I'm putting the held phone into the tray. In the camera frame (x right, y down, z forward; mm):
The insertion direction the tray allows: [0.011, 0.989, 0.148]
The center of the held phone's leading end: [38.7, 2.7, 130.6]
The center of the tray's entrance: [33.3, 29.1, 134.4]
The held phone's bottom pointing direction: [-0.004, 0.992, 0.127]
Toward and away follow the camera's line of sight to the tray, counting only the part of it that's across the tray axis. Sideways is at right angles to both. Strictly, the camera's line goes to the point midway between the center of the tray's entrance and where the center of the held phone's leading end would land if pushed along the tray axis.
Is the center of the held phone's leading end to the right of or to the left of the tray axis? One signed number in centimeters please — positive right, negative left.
0.54
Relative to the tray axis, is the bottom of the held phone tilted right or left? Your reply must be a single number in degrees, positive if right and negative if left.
-1
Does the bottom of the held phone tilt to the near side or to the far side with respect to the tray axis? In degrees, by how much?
Near side, 1 deg
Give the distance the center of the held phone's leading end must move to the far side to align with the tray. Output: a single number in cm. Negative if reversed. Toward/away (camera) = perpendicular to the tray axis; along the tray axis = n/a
-0.17
